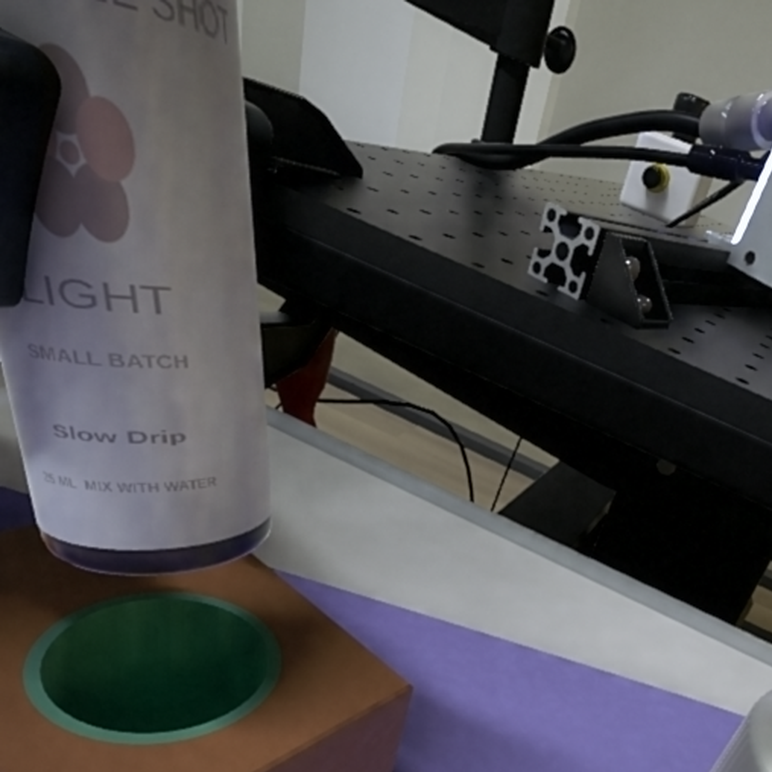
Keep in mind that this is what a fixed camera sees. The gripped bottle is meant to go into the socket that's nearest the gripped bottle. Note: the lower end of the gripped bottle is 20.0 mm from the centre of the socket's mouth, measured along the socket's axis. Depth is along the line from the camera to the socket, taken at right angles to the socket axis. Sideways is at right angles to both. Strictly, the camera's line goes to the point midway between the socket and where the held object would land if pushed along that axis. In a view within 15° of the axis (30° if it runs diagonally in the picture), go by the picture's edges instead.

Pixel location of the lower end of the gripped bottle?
[166, 538]
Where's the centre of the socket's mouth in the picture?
[162, 659]
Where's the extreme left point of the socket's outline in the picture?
[40, 666]
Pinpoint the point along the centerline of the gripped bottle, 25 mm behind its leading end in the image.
[135, 320]
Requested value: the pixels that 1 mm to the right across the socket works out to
8.6
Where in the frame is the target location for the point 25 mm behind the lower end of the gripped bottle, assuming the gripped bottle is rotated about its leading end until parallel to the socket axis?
[165, 336]
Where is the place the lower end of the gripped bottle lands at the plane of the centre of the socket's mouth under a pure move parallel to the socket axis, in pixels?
[167, 660]
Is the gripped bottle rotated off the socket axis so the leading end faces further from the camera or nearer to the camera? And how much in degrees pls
11.7° nearer
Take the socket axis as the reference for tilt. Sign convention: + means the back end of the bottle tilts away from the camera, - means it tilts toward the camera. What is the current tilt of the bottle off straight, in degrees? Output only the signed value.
+11.7
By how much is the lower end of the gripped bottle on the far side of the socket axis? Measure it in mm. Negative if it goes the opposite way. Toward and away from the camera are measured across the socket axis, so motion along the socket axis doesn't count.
0
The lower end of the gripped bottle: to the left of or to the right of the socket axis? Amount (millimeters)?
1 mm right
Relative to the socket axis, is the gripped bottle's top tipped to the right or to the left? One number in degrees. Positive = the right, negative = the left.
-6.1
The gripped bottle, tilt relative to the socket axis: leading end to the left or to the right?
right
